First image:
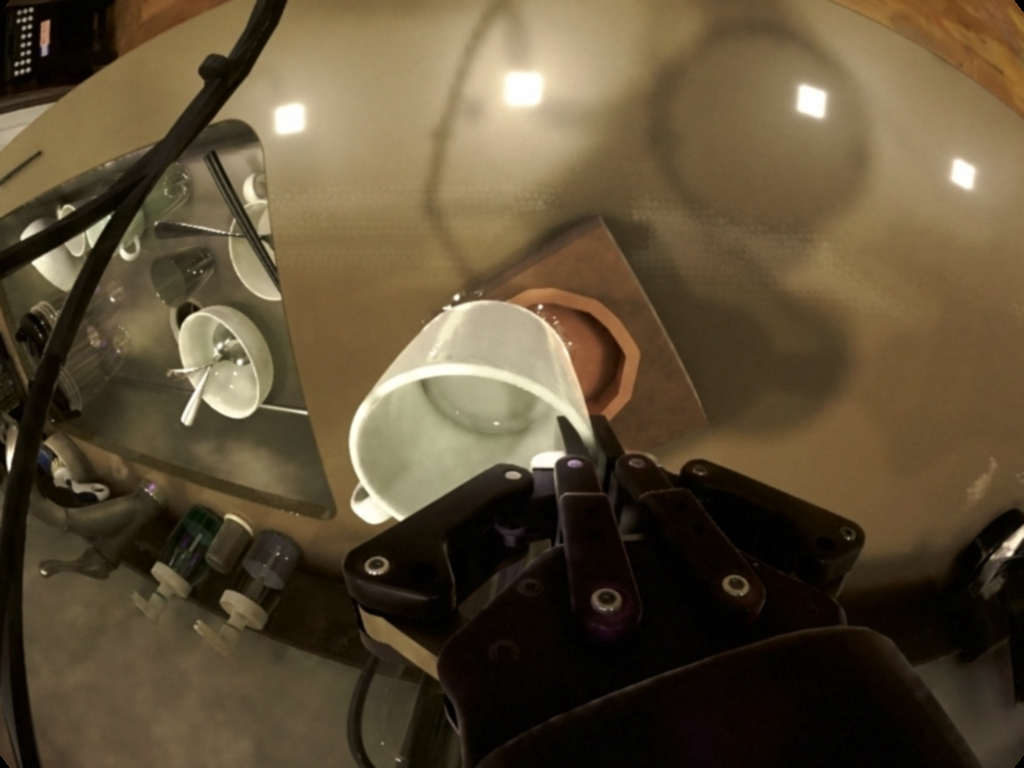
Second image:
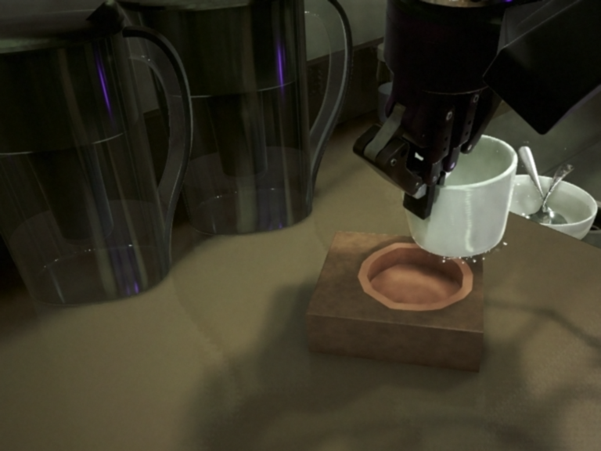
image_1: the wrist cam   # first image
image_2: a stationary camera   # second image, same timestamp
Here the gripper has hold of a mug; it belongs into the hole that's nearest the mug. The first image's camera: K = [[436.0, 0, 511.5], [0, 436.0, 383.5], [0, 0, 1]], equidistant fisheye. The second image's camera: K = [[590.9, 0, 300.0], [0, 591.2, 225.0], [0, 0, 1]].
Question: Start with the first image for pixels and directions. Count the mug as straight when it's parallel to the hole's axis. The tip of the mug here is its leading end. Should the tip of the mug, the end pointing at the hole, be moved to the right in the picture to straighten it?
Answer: Yes
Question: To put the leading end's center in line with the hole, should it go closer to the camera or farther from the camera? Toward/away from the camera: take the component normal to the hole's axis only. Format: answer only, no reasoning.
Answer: Farther
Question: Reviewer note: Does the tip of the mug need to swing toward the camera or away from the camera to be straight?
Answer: The tip needs to swing 2° away from the camera.
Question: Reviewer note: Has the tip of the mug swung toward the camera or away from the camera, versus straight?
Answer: The tip has swung 2° toward the camera.
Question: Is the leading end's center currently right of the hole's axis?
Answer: No
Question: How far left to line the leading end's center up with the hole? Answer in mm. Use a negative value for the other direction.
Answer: -30.7
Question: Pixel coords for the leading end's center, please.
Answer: (492, 368)
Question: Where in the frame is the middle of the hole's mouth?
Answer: (553, 371)
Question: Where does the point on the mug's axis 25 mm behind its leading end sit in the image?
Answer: (486, 399)
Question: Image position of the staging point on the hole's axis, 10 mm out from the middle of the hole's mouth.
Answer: (552, 380)
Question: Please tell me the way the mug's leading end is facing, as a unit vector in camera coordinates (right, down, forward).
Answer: [0.07, -0.56, 0.83]
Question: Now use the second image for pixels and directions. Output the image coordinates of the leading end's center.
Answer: (456, 234)
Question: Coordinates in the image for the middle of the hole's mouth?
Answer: (414, 274)
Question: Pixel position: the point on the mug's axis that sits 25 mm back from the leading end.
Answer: (455, 208)
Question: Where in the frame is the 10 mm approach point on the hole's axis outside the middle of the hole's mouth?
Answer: (414, 264)
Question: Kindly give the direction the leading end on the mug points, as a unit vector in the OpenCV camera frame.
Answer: [0.15, 0.83, 0.53]
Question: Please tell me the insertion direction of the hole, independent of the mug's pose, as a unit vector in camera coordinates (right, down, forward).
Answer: [0.08, 0.85, 0.53]
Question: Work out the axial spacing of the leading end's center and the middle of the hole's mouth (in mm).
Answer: 35.8
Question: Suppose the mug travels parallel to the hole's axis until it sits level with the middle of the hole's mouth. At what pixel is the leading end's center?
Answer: (453, 269)
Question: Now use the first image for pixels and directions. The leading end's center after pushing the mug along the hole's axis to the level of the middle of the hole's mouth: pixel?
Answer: (504, 336)
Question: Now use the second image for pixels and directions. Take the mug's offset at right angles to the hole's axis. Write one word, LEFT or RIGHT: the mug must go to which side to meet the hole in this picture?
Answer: LEFT
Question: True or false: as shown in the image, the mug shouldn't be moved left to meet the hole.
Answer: False
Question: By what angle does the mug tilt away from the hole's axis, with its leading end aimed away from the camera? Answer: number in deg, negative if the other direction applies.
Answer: +2
